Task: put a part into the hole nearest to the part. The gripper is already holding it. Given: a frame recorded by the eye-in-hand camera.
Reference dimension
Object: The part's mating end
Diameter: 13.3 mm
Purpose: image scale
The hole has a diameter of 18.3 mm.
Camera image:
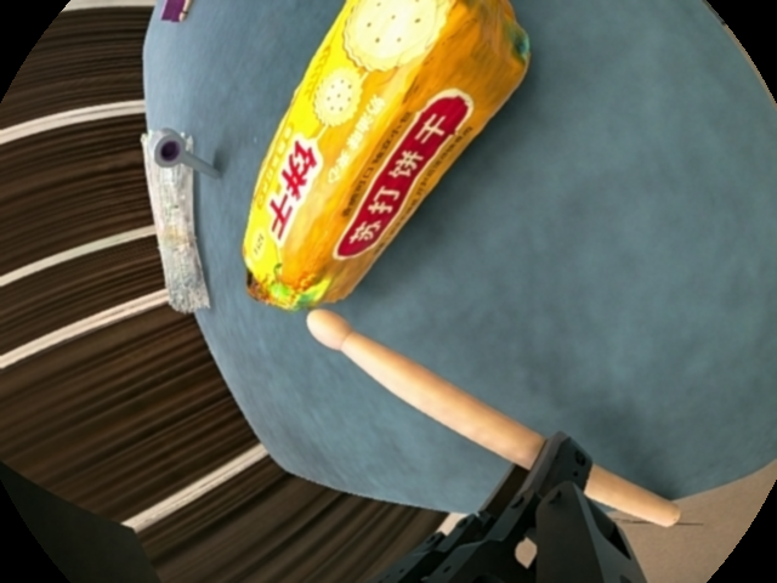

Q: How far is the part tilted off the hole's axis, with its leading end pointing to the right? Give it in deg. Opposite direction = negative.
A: -11
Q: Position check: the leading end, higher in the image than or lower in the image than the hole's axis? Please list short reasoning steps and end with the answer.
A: Leading end at (309, 314), hole at (170, 151)
Gap along the axis ≈ 236.4 mm
Pushed straight in, it lands at (169, 157)
Its miss has a component of 4.7 px toward the bottom of the picture
Scale that way ≈ 0.91 px/mm
Offset = 4.7 / 0.91 = 5.2 mm
Final answer: Lower
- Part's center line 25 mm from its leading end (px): (358, 347)
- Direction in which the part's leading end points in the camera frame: [-0.84, -0.51, 0.18]
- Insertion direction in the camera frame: [-0.73, -0.58, 0.36]
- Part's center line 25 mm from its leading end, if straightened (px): (350, 354)
